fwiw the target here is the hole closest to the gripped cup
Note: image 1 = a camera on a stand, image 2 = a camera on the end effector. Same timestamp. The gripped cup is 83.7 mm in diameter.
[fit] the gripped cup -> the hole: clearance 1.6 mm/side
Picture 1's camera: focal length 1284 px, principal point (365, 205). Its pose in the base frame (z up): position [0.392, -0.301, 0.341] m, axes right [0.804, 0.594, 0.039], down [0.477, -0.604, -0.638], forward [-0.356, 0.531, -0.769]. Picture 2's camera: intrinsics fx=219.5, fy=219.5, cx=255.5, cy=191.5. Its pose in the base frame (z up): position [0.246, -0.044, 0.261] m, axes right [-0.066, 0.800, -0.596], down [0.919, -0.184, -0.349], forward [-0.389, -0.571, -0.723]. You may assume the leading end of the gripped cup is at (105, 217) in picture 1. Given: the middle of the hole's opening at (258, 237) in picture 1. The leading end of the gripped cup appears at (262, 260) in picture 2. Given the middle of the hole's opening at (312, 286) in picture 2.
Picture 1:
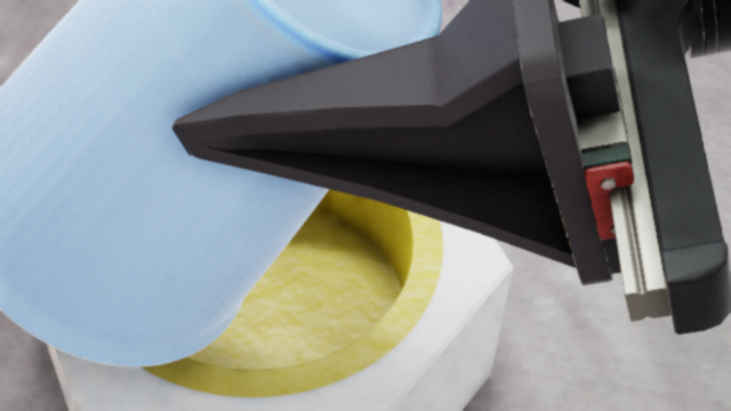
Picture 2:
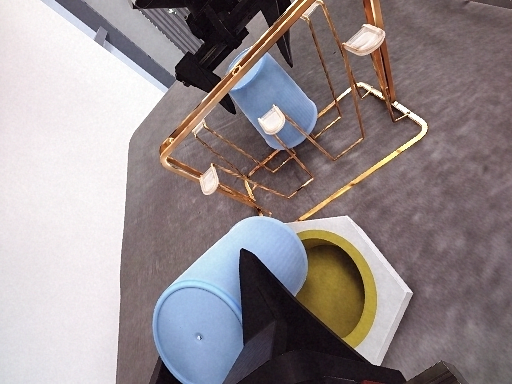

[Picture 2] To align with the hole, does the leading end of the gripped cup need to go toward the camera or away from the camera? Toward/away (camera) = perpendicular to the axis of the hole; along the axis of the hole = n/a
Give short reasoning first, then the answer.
Picture 2: leading end at (262, 260), hole at (312, 286)
Picture 1: leading end at (105, 217), hole at (258, 237)
Let g be the gap along the axis, d the offset away from picture 2's camera, and s the offset downward in picture 2
s ≈ -15.3 mm
In picture 2 it looks 45.5 mm out along the axis: 0.4 g + 0.91 d + 0.08 s = 45.5
In picture 1 it looks 6.8 mm out along the axis: 0.62 g - 0.53 d - 0.58 s = 6.8
Solving: g = 29.5 mm, d = 38.4 mm
Final answer: Toward
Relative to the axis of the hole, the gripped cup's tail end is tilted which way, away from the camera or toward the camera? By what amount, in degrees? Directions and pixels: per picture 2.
Toward, 21°
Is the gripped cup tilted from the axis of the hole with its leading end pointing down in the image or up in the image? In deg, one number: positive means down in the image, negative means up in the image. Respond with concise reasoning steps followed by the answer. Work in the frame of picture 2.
Leading end at (262, 260)
50 mm back along its center line: (242, 284)
If it were straight, that would be at (225, 252)
The difference has a component of 28.8 px down in the image
At about 1.42 px/mm, that's 28.8 / 1.42 = 20.3 mm
Its tail end leans asin(20.3 / 50) = 24° that way, so its leading end points up in the image
Final answer: -24
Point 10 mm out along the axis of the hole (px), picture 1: (258, 215)
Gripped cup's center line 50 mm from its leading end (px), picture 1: (197, 108)
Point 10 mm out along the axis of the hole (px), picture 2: (307, 285)
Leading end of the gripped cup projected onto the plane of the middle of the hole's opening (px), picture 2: (278, 263)
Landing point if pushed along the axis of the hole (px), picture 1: (117, 285)
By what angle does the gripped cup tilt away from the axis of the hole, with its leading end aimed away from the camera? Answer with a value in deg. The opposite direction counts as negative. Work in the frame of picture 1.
8
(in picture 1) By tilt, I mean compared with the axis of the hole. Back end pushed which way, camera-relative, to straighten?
Away from the camera.
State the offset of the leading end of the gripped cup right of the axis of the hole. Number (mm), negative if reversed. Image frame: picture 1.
-39.8
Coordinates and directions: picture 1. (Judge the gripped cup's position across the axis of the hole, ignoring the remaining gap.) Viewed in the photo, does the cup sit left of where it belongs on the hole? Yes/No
Yes
